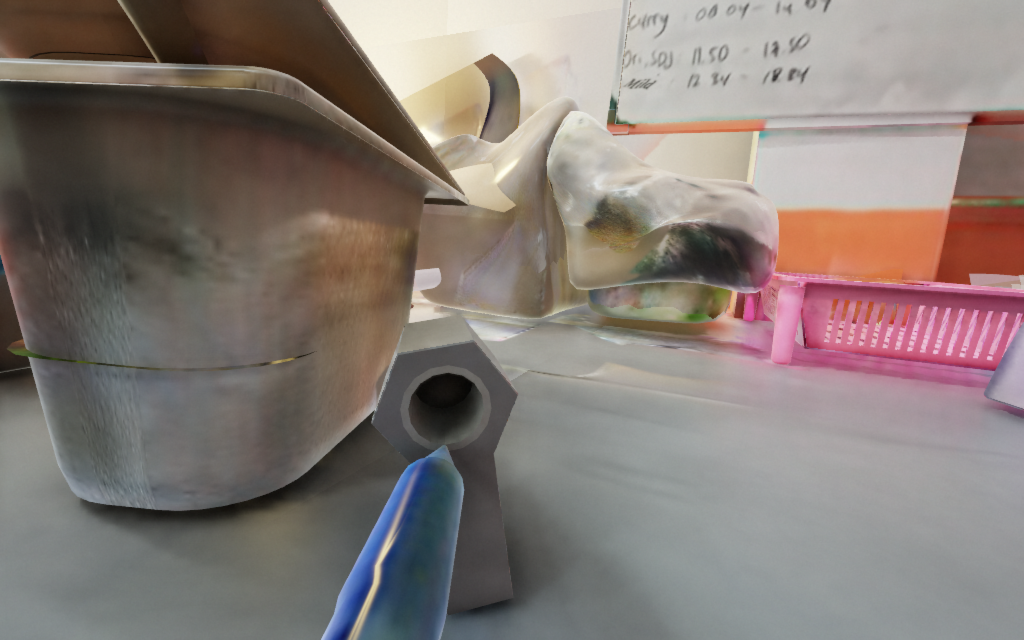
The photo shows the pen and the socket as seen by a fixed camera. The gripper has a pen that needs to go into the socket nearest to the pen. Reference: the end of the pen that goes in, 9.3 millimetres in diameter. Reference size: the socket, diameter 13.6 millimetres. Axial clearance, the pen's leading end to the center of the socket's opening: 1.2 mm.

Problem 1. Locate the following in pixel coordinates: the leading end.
(444, 448)
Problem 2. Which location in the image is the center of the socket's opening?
(446, 409)
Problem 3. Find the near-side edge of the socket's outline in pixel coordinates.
(442, 373)
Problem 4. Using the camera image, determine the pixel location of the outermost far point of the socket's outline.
(450, 444)
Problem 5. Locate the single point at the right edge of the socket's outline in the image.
(484, 404)
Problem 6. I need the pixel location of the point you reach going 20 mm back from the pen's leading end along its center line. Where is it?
(430, 495)
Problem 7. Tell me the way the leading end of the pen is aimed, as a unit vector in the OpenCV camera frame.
[-0.05, -0.04, 1.00]
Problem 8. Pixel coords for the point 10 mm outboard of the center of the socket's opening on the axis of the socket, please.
(449, 431)
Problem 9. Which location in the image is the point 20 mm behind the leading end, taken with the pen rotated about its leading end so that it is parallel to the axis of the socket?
(449, 511)
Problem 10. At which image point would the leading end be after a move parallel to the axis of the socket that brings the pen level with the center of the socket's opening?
(443, 445)
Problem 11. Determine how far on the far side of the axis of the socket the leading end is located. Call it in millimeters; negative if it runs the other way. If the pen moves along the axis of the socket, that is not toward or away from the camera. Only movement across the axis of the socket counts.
7.0
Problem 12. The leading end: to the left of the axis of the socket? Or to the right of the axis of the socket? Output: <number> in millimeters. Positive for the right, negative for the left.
-1.2
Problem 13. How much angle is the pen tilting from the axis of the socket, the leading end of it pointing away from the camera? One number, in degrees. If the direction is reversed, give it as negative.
8
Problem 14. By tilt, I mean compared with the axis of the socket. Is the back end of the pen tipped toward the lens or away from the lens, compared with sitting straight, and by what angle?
Toward the lens, 8°
